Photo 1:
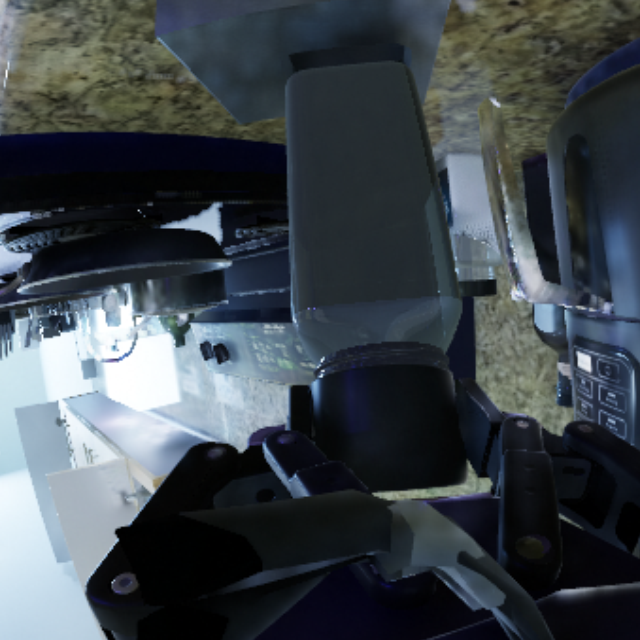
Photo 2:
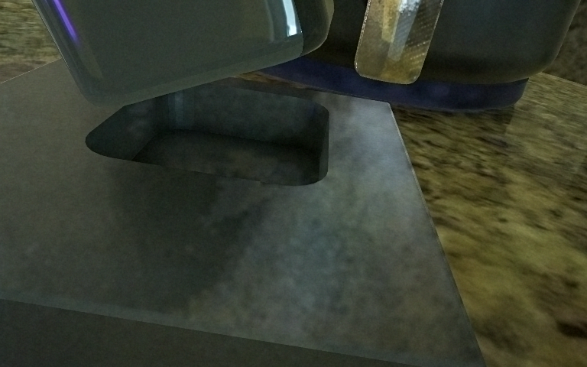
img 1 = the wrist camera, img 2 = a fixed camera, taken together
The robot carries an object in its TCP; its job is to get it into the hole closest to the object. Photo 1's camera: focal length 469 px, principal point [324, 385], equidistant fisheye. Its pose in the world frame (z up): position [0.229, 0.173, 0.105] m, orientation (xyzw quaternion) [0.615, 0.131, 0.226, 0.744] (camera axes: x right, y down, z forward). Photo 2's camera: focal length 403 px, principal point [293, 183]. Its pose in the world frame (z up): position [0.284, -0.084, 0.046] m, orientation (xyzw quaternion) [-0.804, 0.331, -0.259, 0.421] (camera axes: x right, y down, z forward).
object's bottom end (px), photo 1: [352, 103]
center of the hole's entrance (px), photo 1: [349, 73]
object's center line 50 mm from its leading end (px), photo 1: [363, 184]
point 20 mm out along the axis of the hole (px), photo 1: [353, 109]
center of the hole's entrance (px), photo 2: [227, 121]
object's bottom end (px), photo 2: [231, 61]
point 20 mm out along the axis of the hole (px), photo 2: [231, 48]
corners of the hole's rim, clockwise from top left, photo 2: [66, 150], [163, 75], [329, 102], [328, 192]
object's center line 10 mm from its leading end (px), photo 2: [217, 21]
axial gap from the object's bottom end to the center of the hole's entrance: 16.9 mm
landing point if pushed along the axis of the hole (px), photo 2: [227, 121]
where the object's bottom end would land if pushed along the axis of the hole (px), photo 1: [349, 73]
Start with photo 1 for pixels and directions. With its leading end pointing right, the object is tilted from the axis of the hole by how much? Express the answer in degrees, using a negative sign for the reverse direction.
-1
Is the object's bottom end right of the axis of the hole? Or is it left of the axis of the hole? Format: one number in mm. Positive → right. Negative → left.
0.0
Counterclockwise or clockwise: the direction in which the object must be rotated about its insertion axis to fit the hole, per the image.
counterclockwise
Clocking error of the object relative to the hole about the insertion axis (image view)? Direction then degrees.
CW 2 deg
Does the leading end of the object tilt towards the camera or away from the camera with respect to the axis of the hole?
away
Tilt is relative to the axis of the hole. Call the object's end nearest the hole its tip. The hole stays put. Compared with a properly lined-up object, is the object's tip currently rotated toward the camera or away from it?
The tip is rotated 24° away from the camera.
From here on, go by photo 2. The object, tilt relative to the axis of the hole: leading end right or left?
right
